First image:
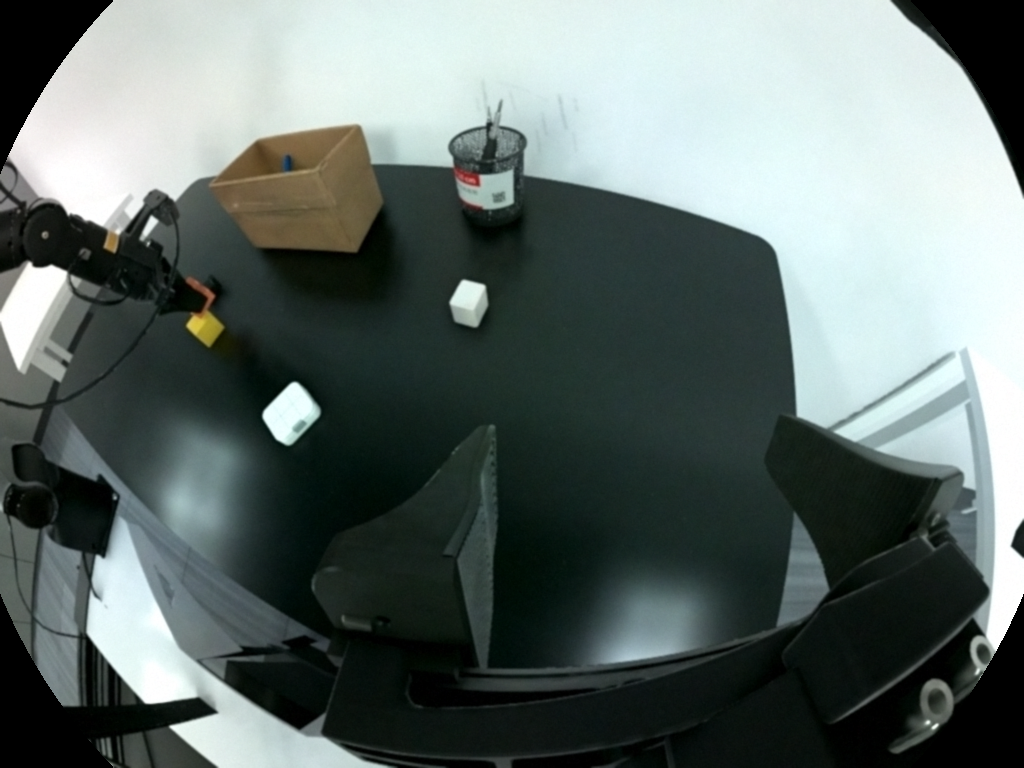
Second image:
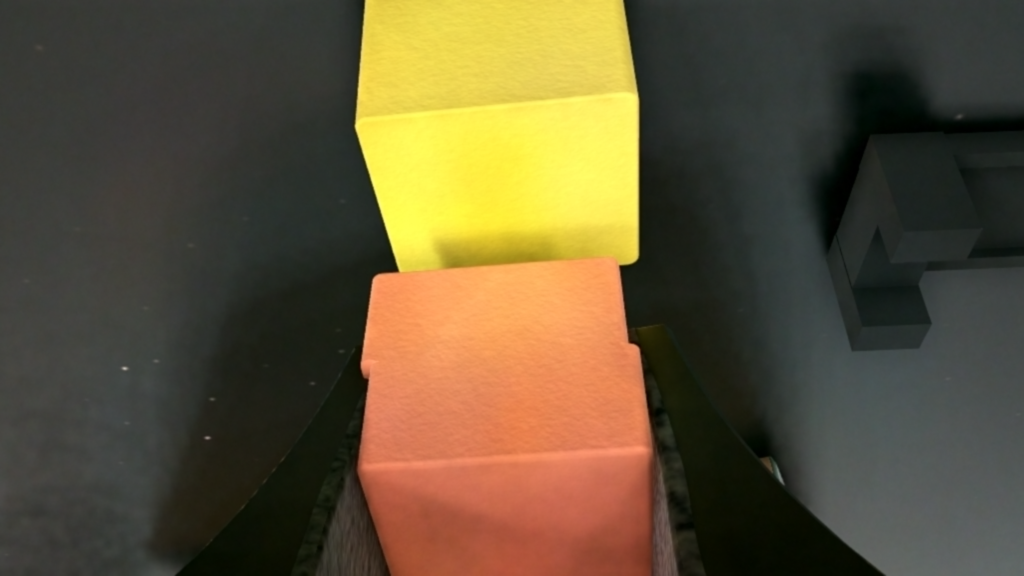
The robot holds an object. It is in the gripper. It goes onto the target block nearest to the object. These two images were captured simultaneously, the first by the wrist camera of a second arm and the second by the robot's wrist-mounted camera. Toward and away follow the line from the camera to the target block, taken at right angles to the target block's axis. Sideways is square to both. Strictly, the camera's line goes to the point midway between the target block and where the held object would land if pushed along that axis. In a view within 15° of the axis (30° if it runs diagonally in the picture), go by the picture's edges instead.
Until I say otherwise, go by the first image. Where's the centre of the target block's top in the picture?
(198, 319)
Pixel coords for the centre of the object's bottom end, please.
(203, 303)
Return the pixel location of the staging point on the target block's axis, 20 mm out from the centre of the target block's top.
(189, 311)
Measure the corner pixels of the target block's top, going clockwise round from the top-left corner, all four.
(201, 305), (211, 313), (195, 335), (185, 325)
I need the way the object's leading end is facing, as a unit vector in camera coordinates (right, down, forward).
[0.10, 0.26, 0.96]
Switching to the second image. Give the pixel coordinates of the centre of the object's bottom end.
(506, 352)
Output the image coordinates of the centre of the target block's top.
(508, 199)
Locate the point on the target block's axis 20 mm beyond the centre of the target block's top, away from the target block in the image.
(514, 319)
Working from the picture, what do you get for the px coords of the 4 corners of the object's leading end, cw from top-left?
(371, 272), (617, 253), (624, 422), (413, 436)
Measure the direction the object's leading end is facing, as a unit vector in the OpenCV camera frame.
[0.00, -0.68, 0.74]
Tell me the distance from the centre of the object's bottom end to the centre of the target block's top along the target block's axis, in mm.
11.7 mm
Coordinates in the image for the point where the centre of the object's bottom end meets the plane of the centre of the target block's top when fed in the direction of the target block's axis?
(504, 288)
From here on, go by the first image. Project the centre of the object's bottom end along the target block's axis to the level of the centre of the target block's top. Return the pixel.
(208, 308)
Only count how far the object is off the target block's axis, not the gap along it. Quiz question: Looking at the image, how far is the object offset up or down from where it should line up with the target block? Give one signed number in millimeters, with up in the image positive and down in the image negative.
+20.0 mm
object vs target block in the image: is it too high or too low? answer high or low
high
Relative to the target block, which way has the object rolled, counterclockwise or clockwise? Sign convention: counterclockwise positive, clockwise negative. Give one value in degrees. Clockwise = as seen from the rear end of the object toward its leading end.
-0.3
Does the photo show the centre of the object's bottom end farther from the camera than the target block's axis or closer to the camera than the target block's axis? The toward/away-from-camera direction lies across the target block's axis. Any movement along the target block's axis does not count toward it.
closer
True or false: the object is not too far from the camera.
True
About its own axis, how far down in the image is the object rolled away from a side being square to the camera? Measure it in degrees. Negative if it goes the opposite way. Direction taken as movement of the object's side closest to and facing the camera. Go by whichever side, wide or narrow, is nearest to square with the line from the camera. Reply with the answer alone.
4.3
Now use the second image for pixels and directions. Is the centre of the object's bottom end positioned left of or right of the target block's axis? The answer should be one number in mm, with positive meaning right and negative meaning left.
-1.1
